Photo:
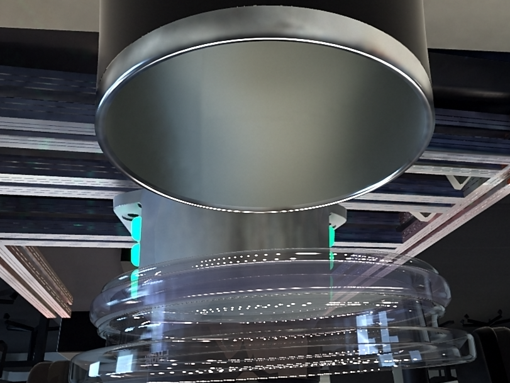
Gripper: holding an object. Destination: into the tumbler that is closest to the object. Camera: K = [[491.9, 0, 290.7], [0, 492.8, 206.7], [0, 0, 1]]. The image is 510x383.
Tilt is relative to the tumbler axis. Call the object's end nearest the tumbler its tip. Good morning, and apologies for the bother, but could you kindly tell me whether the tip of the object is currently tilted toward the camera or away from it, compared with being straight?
Toward

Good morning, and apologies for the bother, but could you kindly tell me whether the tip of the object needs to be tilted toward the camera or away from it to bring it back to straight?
Away
